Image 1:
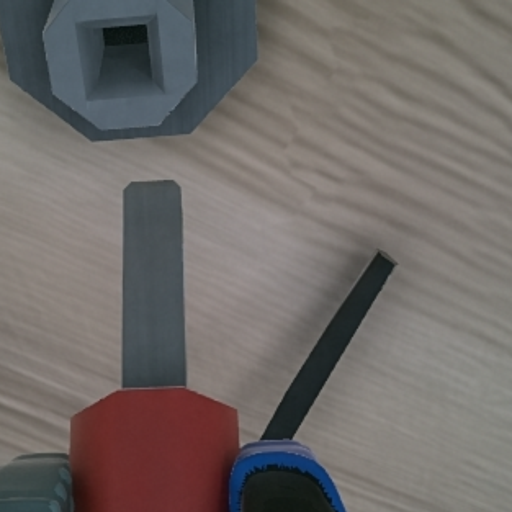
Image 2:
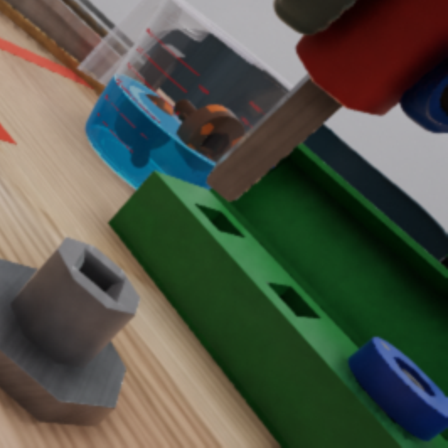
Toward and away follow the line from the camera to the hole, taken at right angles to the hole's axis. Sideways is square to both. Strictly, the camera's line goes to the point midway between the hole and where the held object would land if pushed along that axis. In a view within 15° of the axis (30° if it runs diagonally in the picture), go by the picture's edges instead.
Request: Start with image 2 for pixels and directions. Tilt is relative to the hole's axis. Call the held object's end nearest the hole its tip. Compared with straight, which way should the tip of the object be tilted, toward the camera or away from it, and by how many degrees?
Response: Toward the camera, 23°

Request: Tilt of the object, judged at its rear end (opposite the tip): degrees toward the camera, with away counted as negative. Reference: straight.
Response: 23°

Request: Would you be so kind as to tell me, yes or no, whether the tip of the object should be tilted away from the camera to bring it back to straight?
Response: No

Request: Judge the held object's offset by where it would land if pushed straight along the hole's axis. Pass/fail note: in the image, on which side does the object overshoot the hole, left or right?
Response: Right

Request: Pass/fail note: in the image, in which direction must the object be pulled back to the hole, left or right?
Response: Left

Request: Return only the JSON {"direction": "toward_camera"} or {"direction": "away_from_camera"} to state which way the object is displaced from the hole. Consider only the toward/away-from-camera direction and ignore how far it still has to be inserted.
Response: {"direction": "toward_camera"}
